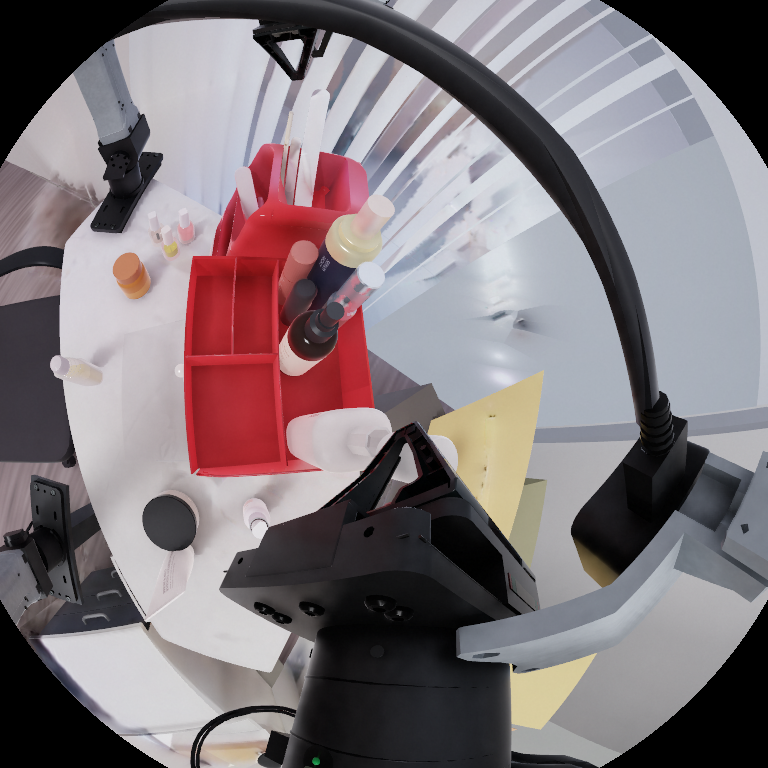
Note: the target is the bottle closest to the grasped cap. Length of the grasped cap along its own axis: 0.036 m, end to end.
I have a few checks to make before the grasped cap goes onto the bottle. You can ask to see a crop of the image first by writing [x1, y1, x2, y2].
[340, 400, 440, 500]
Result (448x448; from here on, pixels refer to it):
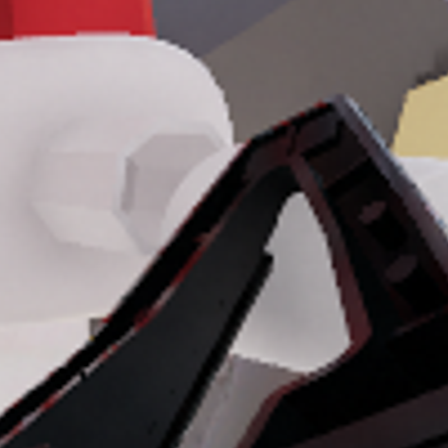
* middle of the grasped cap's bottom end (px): (247, 248)
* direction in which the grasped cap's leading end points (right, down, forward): [-0.55, 0.09, 0.83]
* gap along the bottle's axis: 22 mm
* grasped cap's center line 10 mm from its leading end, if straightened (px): (290, 254)
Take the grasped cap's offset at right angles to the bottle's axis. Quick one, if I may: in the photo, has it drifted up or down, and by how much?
Down, 7 mm
